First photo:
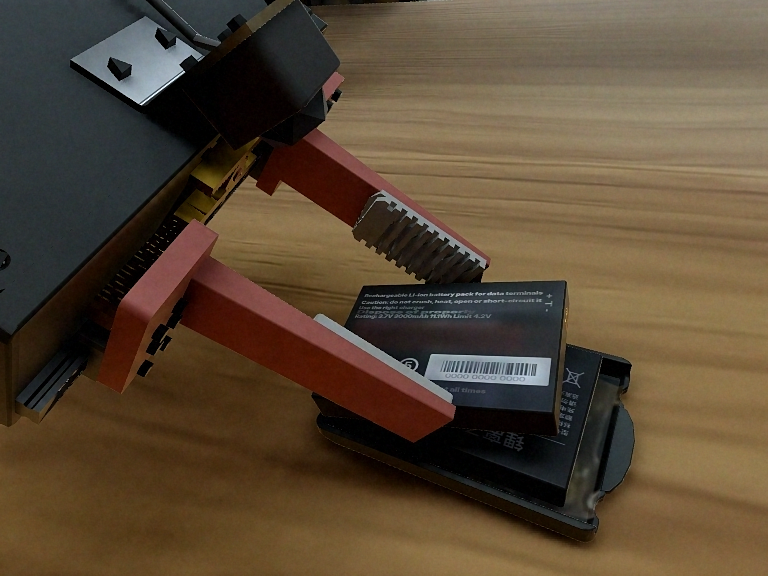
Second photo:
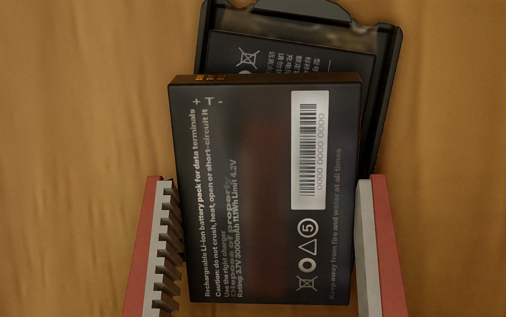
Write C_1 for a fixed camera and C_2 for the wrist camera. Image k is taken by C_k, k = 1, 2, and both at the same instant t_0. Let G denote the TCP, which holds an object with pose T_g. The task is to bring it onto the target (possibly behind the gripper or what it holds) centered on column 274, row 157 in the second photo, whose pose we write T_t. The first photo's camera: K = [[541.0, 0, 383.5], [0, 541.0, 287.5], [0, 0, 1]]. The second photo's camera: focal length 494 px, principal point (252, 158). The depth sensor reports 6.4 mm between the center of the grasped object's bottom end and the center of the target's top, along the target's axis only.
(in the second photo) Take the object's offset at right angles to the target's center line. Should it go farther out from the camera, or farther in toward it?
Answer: Farther in toward the camera, 8 mm.
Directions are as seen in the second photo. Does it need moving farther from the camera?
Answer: No.
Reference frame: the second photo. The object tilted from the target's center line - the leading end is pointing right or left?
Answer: Left
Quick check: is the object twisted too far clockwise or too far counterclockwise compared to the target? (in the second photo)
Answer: counterclockwise
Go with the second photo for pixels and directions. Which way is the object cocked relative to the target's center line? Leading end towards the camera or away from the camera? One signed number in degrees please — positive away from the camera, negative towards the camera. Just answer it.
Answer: -10.2
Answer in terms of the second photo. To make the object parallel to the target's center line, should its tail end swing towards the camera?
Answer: Yes
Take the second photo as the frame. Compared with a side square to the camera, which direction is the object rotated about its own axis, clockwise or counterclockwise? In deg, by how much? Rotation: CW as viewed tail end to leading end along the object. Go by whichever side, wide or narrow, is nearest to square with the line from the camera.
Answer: 5.5° counterclockwise
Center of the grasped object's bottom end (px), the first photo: (447, 359)
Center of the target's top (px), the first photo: (471, 380)
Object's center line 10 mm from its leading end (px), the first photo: (440, 337)
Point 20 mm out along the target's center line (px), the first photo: (470, 337)
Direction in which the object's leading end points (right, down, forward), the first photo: [0.30, 0.74, 0.61]
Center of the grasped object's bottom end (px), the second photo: (267, 188)
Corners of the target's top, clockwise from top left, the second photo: (207, 27), (379, 53), (334, 275), (181, 249)
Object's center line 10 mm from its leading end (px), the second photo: (266, 205)
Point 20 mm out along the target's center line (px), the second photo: (271, 176)
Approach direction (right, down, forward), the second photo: [0.08, -0.24, 0.97]
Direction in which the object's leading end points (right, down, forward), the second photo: [0.07, -0.41, 0.91]
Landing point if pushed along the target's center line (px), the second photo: (268, 182)
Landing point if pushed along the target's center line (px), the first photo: (448, 372)
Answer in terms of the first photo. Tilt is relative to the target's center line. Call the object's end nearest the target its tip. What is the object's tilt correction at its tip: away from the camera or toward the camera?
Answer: The tip needs 2.1° away from the camera.
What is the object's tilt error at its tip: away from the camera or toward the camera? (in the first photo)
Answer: The tip is off by 2.1° toward the camera.
